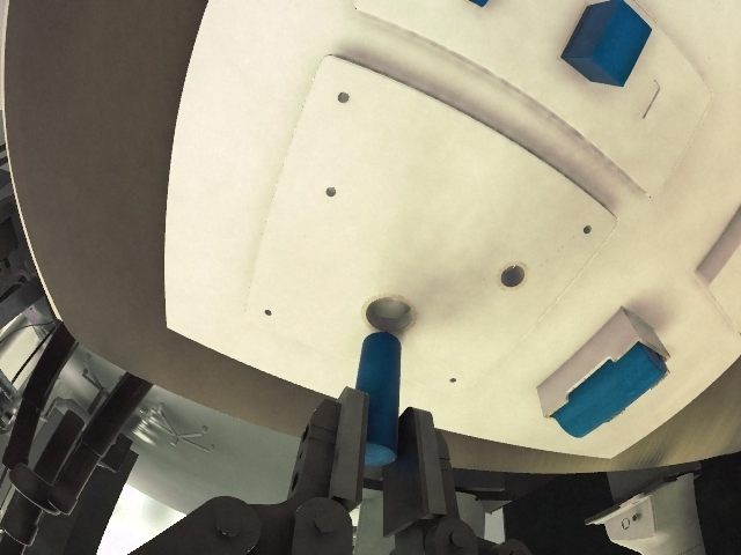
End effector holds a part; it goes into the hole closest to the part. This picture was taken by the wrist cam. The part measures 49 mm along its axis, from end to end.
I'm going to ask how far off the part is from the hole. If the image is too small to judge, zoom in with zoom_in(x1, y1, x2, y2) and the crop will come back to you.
zoom_in(250, 210, 520, 480)
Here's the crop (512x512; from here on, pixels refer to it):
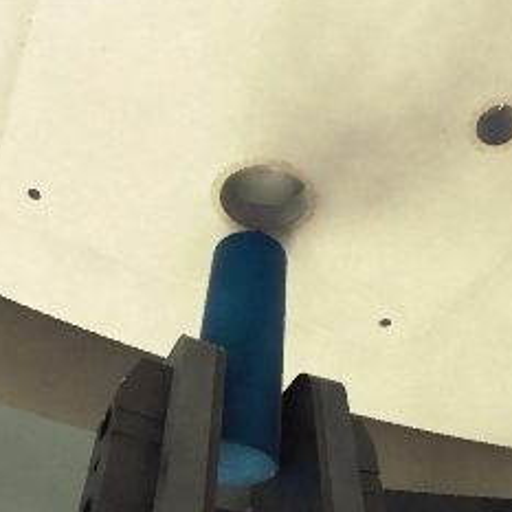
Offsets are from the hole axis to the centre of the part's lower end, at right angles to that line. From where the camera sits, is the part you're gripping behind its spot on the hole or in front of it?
Behind
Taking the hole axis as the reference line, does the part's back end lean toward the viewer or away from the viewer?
Toward
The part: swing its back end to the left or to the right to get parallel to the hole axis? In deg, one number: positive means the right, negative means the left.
-1
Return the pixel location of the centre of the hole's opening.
(263, 200)
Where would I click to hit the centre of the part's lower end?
(250, 257)
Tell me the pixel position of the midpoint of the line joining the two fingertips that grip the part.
(238, 423)
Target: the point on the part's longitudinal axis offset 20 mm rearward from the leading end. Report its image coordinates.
(243, 329)
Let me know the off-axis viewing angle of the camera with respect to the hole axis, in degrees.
42
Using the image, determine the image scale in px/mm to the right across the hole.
4.9
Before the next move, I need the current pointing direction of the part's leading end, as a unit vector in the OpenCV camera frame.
[0.09, -0.51, 0.85]
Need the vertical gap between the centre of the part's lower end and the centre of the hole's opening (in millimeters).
5.7
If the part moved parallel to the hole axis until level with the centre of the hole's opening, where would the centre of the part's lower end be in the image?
(252, 238)
